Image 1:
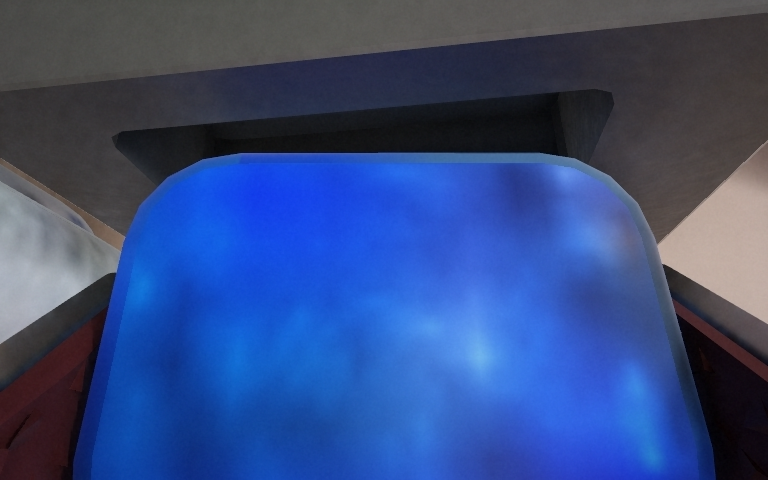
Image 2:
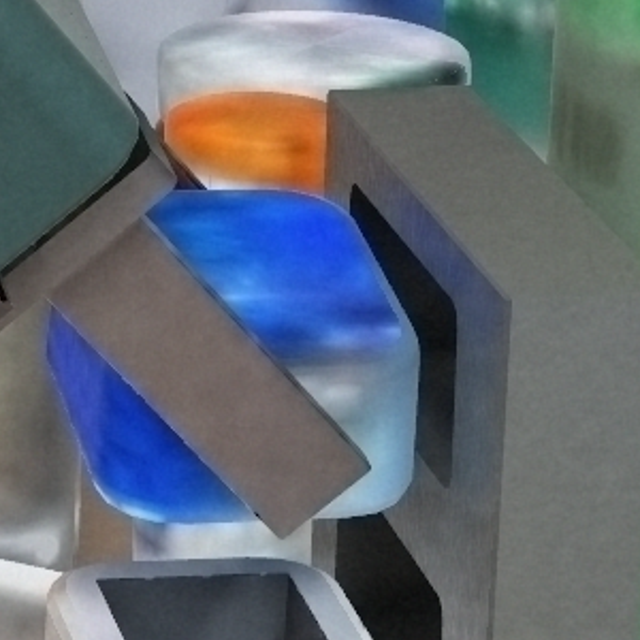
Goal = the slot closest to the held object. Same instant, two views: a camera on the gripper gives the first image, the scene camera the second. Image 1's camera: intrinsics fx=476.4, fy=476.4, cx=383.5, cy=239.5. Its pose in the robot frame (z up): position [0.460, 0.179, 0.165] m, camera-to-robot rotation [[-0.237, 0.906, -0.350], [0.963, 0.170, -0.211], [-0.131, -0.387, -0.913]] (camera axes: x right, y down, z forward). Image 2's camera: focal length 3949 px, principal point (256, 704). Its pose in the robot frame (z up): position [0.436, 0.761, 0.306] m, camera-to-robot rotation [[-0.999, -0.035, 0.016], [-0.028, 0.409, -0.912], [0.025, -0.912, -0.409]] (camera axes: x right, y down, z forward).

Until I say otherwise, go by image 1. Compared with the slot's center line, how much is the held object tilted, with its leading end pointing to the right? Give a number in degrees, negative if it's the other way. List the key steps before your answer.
Leading end at (387, 193)
30 mm back along its center line: (392, 399)
If it were straight, that would be at (391, 399)
The difference has a component of 0.9 px to the right
At about 7.75 px/mm, that's 0.9 / 7.75 = 0.1 mm
Its back end leans asin(0.1 / 30) = 0° that way
Answer: 0
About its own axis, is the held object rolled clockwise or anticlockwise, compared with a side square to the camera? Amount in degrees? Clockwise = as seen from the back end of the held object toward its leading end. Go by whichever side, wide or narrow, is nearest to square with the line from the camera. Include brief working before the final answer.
Across its leading end, its midline runs from (220, 194) to (552, 192)
Square to the camera, that would run from (222, 196) to (554, 189)
So it's rolled about 2° clockwise
Answer: Clockwise, 2°
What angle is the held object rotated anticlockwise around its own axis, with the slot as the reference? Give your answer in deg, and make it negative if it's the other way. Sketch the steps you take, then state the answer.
Across its leading end, its midline runs from (220, 194) to (552, 192)
Matched to the slot, that would run from (228, 204) to (559, 181)
So it's rolled about 8° clockwise
Answer: -8
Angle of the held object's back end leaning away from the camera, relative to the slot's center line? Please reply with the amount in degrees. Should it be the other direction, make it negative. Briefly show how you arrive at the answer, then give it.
If it were straight, the held object would be seen about 61° from end-on
It's seen about 62° from end-on
Its back end leans 62 - 61 = 1° further from the camera, so its leading end points nearer to the camera
Answer: 1
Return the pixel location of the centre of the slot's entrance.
(364, 173)
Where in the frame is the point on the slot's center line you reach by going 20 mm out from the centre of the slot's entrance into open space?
(364, 298)
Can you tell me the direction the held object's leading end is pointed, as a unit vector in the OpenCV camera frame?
[-0.01, -0.93, 0.38]
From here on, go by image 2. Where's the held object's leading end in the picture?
(383, 343)
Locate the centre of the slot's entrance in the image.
(398, 330)
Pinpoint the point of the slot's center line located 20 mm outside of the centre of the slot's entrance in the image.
(276, 337)
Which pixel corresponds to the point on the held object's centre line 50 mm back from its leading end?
(74, 364)
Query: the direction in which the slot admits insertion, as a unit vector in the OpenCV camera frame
[0.97, -0.07, 0.21]
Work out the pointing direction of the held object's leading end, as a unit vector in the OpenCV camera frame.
[0.97, -0.08, 0.21]
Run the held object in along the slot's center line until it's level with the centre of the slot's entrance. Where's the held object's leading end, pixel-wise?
(403, 342)
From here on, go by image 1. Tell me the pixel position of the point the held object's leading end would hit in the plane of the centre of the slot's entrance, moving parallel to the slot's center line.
(387, 174)
